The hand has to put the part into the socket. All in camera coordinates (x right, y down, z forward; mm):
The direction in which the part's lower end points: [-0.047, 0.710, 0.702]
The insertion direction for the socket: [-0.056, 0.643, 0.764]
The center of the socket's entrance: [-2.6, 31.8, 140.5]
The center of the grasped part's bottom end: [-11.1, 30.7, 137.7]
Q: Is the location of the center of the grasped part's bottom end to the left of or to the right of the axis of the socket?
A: Left
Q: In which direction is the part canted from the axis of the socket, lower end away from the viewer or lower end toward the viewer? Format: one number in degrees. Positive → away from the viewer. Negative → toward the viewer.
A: -5
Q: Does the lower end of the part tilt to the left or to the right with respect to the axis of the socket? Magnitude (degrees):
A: Right, 1 degree
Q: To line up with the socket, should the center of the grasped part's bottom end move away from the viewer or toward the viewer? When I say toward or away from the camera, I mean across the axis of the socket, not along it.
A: Away
